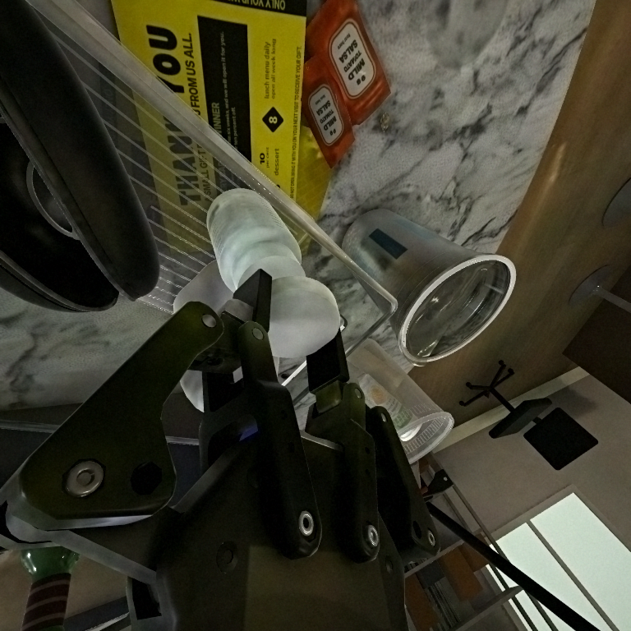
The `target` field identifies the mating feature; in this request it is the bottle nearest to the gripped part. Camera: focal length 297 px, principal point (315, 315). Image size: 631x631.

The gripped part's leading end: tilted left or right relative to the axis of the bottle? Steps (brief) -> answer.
Leading end at (292, 313)
10 mm back along its center line: (293, 326)
If it were straight, that would be at (299, 325)
The difference has a component of 5.1 px left
At about 2.03 px/mm, that's 5.1 / 2.03 = 2.5 mm
Its rear end leans asin(2.5 / 10) = 14° that way, so its leading end points right
=> Right
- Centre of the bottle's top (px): (273, 287)
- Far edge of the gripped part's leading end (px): (306, 341)
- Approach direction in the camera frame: [-0.38, -0.61, 0.69]
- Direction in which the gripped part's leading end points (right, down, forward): [-0.13, -0.66, 0.74]
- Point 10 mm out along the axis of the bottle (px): (278, 297)
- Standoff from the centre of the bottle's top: 25.9 mm
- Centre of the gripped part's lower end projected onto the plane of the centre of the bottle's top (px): (277, 285)
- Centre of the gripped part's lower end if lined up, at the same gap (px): (287, 315)
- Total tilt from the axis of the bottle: 15°
